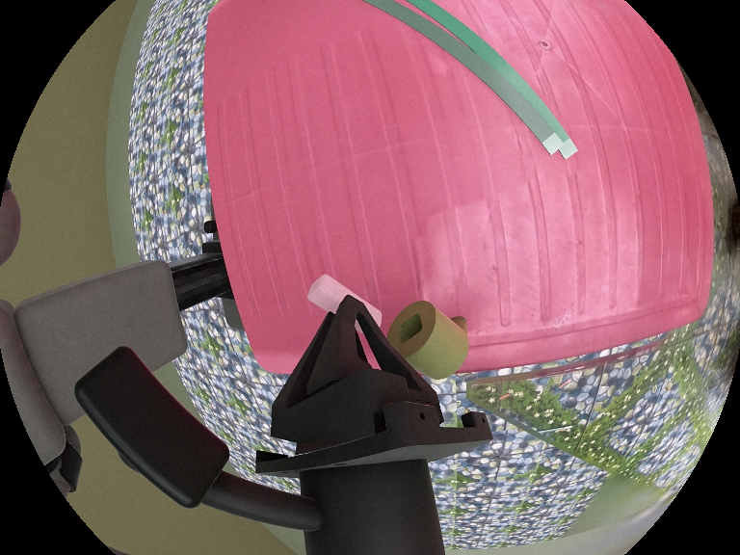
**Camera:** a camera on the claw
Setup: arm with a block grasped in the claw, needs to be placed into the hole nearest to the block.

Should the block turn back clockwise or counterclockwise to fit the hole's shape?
counterclockwise
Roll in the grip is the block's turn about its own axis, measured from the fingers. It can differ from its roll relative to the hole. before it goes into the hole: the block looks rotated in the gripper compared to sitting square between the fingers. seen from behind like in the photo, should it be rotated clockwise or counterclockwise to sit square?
counterclockwise
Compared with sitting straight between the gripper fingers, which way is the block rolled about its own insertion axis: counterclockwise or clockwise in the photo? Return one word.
clockwise
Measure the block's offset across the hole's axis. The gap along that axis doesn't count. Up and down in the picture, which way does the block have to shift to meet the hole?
Up
